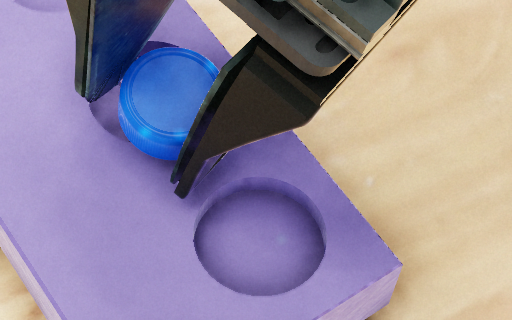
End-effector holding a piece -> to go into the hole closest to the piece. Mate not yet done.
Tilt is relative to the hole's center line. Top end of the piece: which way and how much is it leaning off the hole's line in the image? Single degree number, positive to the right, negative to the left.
4°

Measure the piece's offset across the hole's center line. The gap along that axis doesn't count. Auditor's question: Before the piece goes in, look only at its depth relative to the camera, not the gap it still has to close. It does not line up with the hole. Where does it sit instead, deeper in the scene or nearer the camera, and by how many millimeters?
Nearer the camera, 9.3 mm

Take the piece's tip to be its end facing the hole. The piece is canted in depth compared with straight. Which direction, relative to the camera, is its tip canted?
Away from the camera

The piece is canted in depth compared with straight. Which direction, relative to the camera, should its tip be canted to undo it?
Toward the camera

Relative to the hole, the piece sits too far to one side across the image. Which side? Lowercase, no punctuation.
right

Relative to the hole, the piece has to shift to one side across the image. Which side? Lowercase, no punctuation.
left
